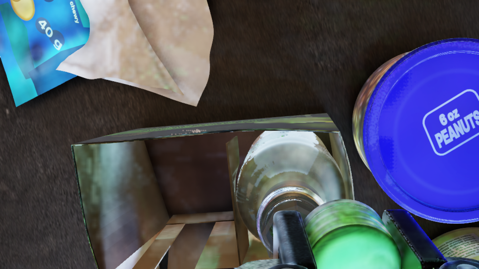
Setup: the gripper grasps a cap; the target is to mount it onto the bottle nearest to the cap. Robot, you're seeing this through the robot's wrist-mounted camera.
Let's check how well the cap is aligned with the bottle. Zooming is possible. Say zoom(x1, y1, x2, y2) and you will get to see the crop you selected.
zoom(200, 9, 460, 269)
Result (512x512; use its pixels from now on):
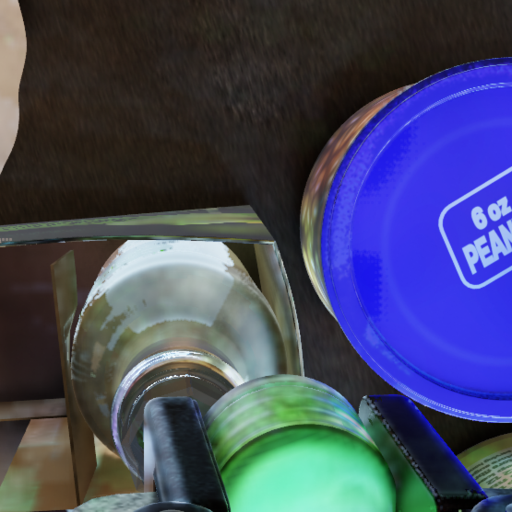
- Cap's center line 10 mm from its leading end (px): (291, 486)
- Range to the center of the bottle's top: 18.4 cm
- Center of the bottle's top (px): (185, 450)

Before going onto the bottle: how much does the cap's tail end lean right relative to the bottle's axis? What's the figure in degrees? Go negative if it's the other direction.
2.3

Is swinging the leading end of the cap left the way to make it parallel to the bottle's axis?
No

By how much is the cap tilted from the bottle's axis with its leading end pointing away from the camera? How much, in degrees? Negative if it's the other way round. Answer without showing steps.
-10.2

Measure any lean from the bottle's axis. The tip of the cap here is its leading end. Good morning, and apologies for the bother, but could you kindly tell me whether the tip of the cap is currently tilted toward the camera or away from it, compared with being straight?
Toward
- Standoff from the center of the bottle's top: 14.1 mm
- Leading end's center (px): (278, 455)
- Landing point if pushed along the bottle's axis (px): (269, 430)
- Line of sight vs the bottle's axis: 15.7°
